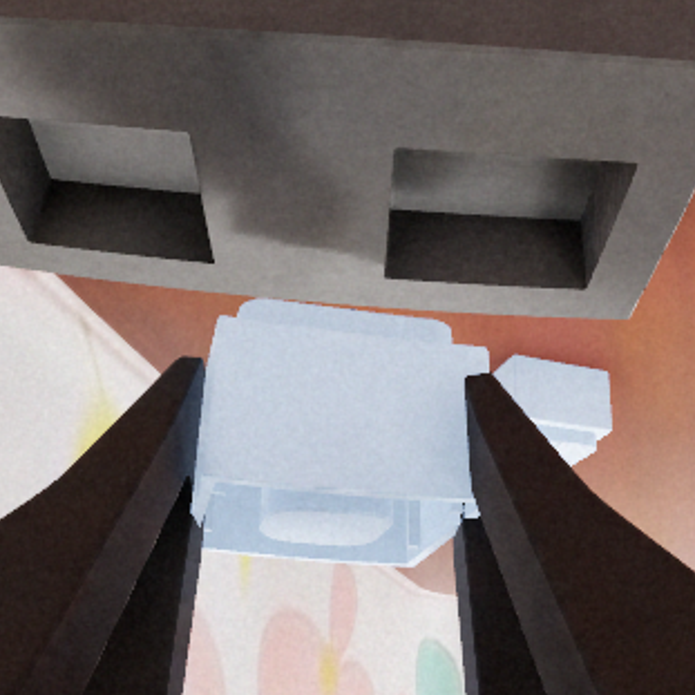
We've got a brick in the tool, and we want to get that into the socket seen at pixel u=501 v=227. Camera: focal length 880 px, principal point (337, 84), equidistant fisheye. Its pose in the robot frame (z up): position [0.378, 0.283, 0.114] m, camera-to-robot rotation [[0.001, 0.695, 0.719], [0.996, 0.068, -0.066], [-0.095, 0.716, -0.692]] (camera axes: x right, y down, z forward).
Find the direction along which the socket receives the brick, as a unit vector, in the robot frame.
[0.00, 0.00, -1.00]
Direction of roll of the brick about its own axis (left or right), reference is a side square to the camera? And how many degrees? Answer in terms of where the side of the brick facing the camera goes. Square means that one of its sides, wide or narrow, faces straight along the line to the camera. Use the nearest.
11.8° right
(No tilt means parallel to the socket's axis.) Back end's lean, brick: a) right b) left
a
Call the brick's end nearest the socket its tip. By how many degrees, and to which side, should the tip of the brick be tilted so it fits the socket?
4.5° to the right
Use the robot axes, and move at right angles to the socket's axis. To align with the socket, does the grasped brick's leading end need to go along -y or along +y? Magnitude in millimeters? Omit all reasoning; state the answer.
23.4 mm +y
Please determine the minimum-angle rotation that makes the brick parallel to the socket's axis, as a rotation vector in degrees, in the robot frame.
[4, 1, 0]
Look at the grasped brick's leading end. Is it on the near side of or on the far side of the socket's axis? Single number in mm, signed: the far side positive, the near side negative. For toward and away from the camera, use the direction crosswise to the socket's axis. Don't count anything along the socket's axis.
-4.5
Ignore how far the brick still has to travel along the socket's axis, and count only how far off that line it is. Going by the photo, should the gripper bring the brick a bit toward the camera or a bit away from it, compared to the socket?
A bit away from the camera, 4.5 mm.
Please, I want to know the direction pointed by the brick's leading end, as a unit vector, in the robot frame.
[0.02, -0.08, -1.00]
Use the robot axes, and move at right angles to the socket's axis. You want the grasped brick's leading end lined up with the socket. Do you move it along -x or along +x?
+x
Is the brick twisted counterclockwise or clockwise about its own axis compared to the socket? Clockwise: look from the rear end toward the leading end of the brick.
Clockwise
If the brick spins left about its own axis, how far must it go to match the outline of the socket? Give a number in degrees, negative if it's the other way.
12.9
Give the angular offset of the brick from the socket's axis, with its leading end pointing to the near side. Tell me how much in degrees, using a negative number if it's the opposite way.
-0.7
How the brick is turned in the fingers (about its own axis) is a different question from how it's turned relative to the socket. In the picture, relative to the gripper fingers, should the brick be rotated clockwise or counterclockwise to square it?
It should be rotated counterclockwise.
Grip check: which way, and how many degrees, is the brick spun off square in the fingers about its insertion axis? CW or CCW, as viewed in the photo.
CW 12.9°
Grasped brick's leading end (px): (329, 356)
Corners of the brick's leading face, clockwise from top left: (243, 291), (458, 319), (398, 405), (217, 384)
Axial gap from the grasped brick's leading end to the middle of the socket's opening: 25.0 mm
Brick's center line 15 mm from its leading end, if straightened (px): (317, 462)
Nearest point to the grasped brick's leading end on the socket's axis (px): (503, 377)
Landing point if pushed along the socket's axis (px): (346, 204)
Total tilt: 4.6°
